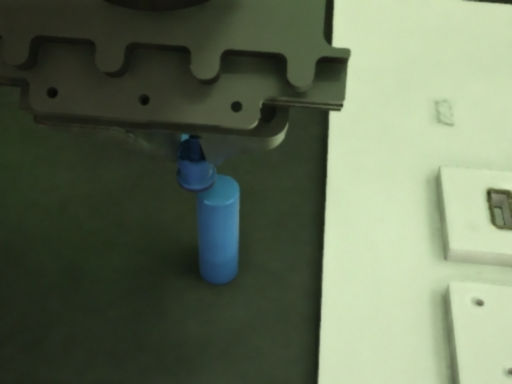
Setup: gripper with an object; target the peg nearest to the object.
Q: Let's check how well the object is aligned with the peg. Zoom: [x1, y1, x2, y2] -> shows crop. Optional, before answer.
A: [140, 100, 280, 240]
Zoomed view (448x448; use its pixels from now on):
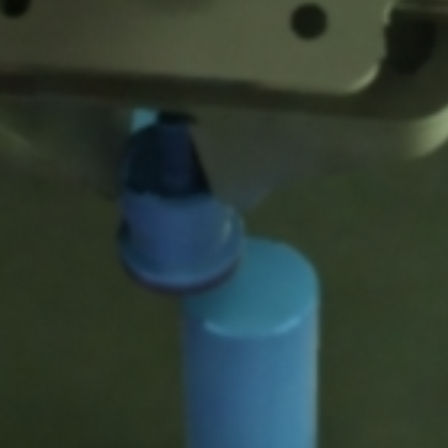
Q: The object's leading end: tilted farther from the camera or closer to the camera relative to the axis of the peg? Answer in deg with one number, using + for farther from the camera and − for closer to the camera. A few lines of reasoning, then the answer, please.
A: If it were straight, the object would be seen about 45° from end-on
It's seen about 40° from end-on
Its tail end leans 45 - 40 = 5° closer to the camera, so its leading end points farther from the camera
=> +5
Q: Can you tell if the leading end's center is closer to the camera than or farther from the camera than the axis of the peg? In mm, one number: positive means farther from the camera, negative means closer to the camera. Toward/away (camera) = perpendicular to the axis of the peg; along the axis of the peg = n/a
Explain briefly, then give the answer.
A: Leading end at (181, 250), peg at (249, 284)
Gap along the axis ≈ 4.7 mm
Pushed straight on, it lands at (182, 278)
Its miss has a component of 7.1 px farther from the camera
Scale that way ≈ 6.26 px/mm
Offset = 7.1 / 6.26 = 1.1 mm
=> +1.1
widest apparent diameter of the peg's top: 139 px
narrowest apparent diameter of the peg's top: 99 px
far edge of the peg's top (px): (247, 234)
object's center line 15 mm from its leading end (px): (175, 160)
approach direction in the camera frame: [-0.03, 0.69, 0.72]
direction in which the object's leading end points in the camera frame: [-0.03, 0.63, 0.78]
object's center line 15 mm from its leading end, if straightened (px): (177, 153)
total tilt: 5°
